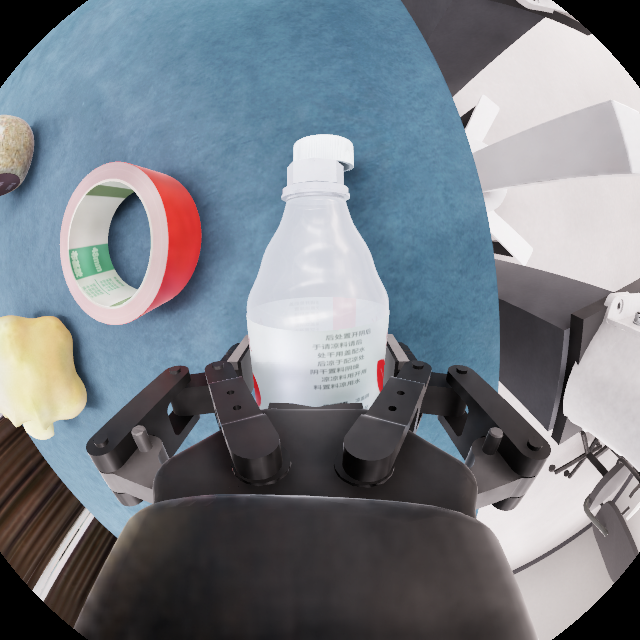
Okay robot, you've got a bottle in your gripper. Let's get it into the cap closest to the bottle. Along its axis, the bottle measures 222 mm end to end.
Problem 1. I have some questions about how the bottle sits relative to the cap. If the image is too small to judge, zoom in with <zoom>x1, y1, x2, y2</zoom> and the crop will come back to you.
<zoom>150, 90, 380, 320</zoom>
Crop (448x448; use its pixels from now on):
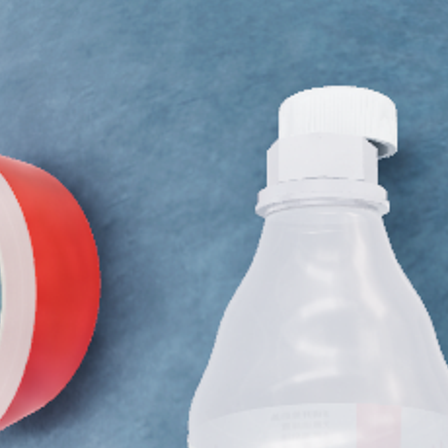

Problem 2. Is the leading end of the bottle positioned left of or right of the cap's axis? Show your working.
Leading end at (321, 148), cap at (338, 150)
Gap along the axis ≈ 3.1 mm
Pushed straight in, it lands at (321, 136)
Its miss has a component of 16.6 px left
Scale that way ≈ 3.92 px/mm
Offset = 16.6 / 3.92 = 4.2 mm
Answer: left

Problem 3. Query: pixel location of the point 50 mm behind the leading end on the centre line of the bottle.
(324, 349)

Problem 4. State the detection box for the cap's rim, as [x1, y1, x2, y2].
[286, 137, 389, 161]

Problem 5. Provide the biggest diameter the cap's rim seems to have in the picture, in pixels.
103 px

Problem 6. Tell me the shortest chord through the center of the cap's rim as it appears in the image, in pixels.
23 px

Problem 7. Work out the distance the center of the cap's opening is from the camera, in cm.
15.0 cm

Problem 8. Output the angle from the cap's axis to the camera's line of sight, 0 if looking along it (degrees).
76 deg

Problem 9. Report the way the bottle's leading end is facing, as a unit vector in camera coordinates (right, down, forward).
[-0.02, -0.97, -0.26]

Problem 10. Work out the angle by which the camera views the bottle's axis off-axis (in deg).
73 deg
